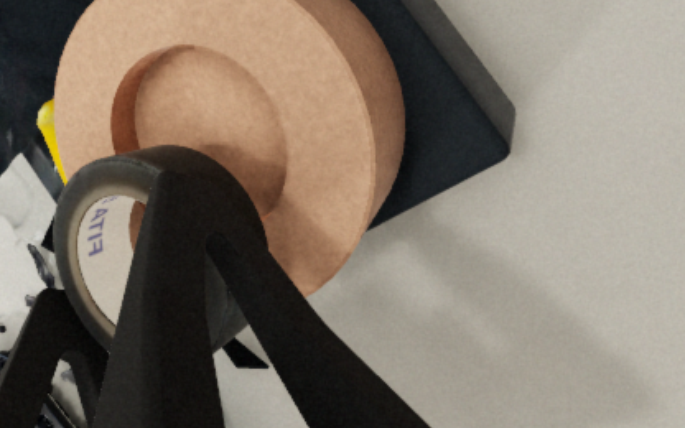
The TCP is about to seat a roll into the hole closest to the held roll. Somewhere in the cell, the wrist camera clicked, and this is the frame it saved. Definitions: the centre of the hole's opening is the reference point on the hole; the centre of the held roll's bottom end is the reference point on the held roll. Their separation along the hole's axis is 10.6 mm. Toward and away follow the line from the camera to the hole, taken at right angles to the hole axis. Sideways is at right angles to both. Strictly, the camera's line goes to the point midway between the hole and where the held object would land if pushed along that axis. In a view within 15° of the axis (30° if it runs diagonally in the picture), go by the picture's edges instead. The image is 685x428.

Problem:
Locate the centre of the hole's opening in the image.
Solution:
(189, 151)
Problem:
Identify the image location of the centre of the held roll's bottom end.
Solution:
(177, 249)
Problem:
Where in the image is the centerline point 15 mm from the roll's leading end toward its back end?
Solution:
(136, 271)
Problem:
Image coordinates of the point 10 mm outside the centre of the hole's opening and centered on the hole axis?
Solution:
(168, 164)
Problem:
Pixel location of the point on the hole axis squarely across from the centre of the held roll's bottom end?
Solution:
(166, 164)
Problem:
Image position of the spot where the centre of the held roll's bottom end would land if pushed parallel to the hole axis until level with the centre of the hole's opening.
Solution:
(198, 231)
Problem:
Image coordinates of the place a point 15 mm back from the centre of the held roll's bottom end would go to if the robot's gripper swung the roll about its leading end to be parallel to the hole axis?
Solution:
(141, 279)
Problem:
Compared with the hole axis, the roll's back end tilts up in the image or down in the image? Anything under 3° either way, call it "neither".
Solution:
up
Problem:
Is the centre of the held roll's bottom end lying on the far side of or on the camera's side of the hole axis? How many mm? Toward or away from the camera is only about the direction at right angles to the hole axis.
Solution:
far side, 12 mm
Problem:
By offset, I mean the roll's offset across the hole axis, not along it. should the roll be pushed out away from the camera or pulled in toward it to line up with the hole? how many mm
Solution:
pulled in toward the camera, 12 mm
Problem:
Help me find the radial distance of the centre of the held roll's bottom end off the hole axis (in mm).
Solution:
22 mm
